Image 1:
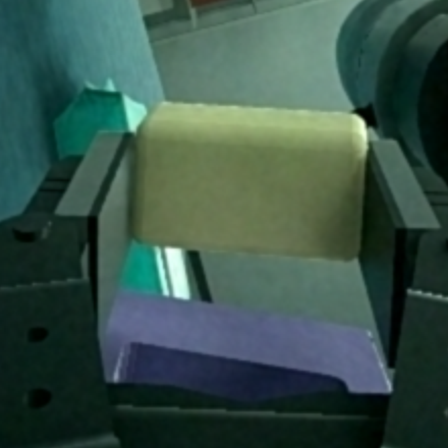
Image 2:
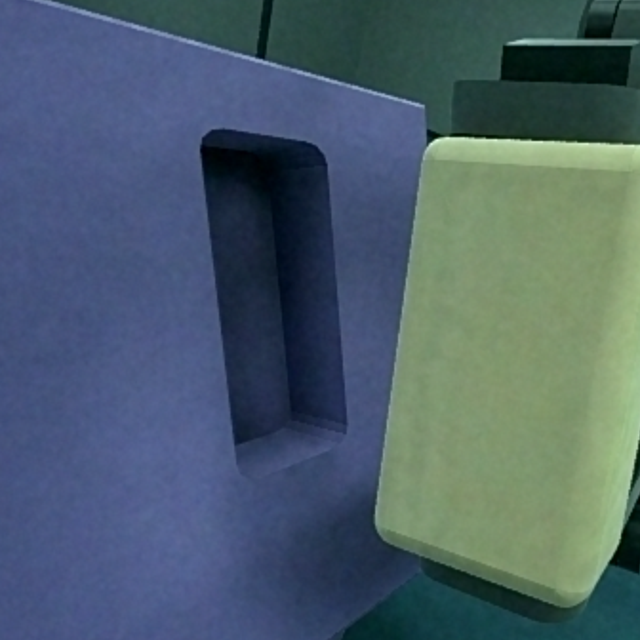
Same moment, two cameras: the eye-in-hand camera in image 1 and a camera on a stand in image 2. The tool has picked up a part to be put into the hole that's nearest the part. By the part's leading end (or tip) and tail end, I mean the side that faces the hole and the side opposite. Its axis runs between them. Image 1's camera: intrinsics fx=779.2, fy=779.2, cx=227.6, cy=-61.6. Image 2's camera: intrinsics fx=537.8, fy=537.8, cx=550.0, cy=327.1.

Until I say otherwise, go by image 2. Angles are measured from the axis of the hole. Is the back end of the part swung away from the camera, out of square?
Yes
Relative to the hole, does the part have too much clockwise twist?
Yes.
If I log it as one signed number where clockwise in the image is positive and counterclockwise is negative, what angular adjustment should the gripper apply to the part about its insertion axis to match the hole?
-7°
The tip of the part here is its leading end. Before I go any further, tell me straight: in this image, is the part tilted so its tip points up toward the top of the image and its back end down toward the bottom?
Yes
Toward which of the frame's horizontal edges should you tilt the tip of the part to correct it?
Toward the bottom edge
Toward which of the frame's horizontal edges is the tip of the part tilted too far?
Toward the top edge
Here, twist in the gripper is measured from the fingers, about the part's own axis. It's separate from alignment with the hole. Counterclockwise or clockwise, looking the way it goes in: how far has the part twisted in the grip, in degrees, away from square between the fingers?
clockwise, 6 degrees
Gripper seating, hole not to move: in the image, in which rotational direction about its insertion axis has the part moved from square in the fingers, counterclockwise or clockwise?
Clockwise
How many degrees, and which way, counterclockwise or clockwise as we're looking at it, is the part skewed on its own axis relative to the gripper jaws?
6 degrees clockwise
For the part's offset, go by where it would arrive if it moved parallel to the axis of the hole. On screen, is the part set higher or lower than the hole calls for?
lower
